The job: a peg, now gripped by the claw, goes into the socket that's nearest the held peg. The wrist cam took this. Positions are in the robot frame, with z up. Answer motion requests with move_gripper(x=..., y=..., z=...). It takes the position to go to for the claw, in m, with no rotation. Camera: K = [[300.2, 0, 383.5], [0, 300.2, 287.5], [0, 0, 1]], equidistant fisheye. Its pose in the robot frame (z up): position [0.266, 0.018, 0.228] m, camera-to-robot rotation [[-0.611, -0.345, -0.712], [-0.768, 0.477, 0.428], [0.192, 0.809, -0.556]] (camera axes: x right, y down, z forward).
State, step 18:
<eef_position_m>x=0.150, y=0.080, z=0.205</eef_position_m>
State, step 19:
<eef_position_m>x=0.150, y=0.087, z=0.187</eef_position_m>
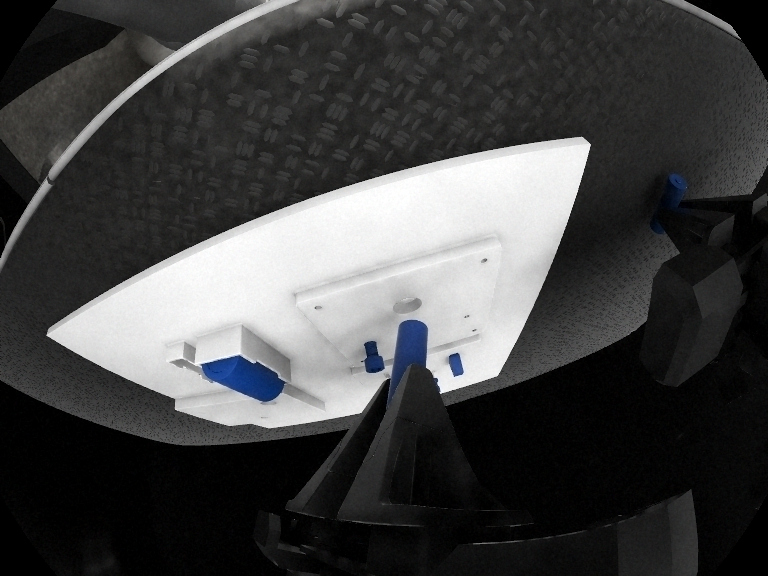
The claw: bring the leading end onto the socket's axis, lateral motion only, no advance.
move_gripper(x=0.144, y=0.089, z=0.187)
